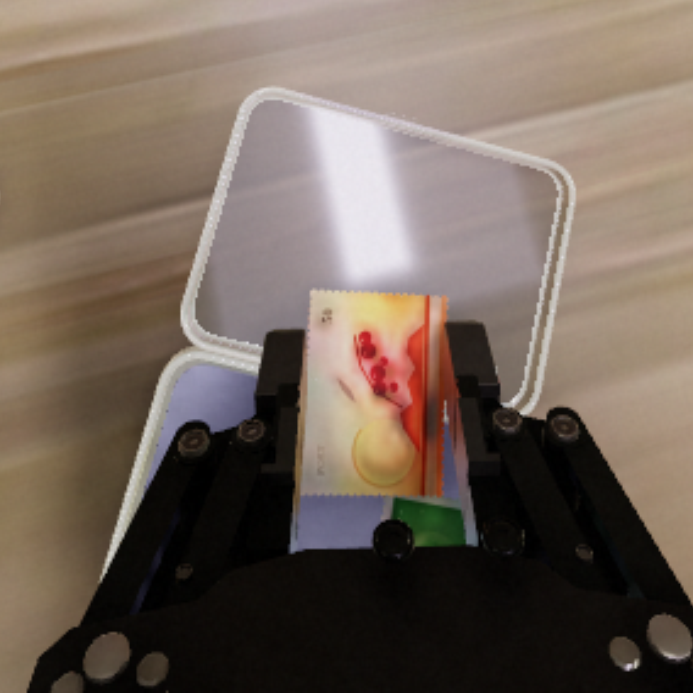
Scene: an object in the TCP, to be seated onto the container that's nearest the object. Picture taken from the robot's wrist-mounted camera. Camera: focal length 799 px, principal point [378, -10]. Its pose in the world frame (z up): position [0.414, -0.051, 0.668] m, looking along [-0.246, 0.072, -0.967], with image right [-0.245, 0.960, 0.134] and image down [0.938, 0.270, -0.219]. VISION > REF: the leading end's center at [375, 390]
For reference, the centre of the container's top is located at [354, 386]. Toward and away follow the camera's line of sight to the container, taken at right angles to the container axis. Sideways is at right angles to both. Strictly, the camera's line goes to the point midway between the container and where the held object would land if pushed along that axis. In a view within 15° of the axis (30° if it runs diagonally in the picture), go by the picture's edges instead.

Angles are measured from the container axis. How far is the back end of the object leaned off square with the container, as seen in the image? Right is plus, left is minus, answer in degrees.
-6°
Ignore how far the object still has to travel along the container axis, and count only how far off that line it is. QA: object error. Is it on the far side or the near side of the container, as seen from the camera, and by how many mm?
Far side, 2.0 mm
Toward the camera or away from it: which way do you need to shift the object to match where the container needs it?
Toward
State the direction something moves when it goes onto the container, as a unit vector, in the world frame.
[0.00, 0.00, -1.00]
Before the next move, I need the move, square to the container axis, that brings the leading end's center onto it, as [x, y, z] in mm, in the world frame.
[0.7, -4.0, 0.0]
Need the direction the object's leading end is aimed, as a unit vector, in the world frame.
[-0.03, 0.10, -0.99]
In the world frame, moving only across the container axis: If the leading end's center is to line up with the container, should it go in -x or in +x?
+x
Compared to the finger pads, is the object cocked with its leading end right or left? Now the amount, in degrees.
Unclear from this view: probably between 30° left and 30° right. I'd look again from closer, or from another side.
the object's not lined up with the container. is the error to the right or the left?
to the right
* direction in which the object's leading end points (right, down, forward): [-0.03, 0.22, 0.98]
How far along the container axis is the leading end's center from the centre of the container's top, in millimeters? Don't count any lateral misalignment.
Unclear from nearly end-on: probably 0 to 7 mm. A look from the side would help.
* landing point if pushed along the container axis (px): [373, 387]
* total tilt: 6°
